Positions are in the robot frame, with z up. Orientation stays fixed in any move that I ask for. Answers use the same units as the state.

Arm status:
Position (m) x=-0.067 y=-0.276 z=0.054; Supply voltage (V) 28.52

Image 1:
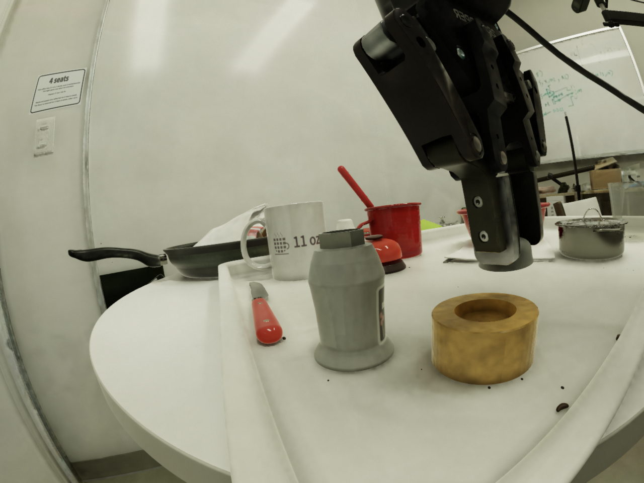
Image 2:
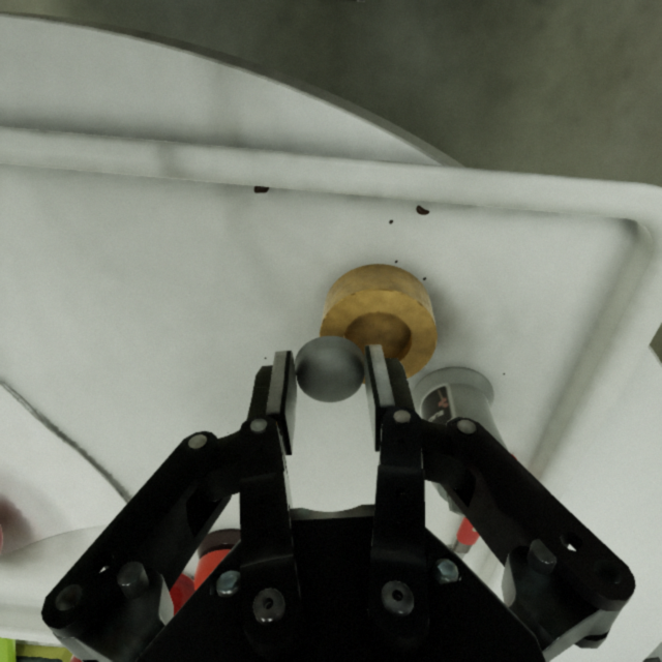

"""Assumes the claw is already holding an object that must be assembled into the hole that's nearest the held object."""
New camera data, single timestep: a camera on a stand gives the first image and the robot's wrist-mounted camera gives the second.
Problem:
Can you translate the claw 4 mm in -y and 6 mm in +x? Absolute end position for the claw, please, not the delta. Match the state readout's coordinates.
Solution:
x=-0.061 y=-0.280 z=0.054
